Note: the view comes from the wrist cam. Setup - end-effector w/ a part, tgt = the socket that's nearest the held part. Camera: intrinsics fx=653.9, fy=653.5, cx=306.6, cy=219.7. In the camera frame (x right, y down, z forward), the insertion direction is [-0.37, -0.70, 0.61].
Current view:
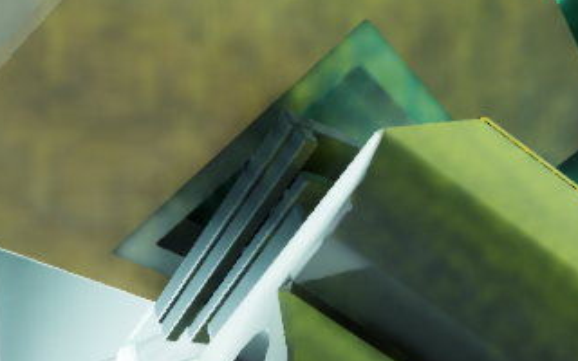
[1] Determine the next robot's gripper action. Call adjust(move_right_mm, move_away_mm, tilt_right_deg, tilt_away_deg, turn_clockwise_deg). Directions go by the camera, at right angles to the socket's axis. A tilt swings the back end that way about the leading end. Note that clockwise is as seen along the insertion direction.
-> adjust(4.4, 2.2, 1, 5, 16)

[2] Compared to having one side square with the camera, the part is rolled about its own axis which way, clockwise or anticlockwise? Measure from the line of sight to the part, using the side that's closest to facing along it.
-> Anticlockwise
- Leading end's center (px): [320, 244]
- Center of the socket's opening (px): [330, 211]
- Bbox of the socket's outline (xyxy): [154, 61, 474, 313]
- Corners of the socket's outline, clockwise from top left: [154, 244], [358, 61], [474, 185], [310, 313]
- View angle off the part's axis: 50 degrees

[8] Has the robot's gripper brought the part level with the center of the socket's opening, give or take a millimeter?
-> No
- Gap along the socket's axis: 7.2 mm
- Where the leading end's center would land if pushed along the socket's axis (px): [305, 216]
